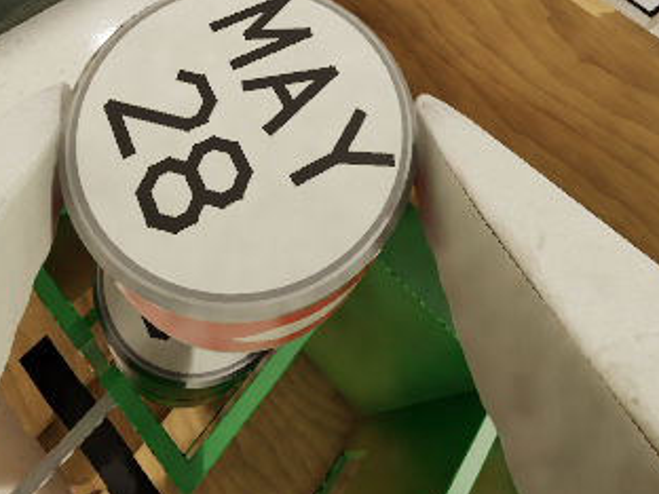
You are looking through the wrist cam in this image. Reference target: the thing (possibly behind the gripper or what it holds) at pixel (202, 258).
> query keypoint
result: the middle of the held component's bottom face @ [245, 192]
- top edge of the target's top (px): [213, 157]
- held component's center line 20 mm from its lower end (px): [244, 153]
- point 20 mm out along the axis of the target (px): [206, 235]
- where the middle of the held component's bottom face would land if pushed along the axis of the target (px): [226, 255]
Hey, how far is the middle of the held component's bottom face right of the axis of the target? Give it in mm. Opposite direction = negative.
6.2
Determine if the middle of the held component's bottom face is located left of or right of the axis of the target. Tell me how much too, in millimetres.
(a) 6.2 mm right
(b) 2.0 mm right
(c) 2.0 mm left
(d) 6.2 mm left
a
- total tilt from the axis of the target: 6.4°
